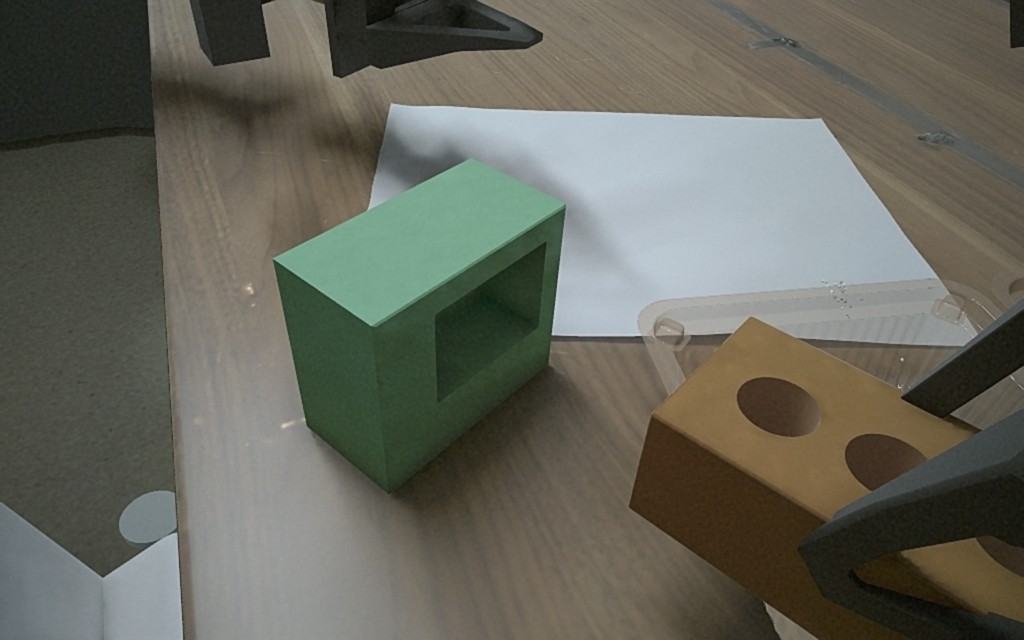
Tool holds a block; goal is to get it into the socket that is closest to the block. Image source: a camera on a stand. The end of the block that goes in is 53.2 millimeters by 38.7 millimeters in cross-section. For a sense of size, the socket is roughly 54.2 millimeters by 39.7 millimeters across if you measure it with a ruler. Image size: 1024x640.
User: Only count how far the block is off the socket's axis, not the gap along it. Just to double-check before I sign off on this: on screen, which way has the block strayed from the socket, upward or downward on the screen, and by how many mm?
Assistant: Upward, 8.1 mm
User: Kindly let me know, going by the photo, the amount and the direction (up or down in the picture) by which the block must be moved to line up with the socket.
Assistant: Down, 8.1 mm
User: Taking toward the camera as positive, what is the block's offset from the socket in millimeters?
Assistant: 9.7 mm
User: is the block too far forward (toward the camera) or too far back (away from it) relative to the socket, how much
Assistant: too far forward, 9.7 mm
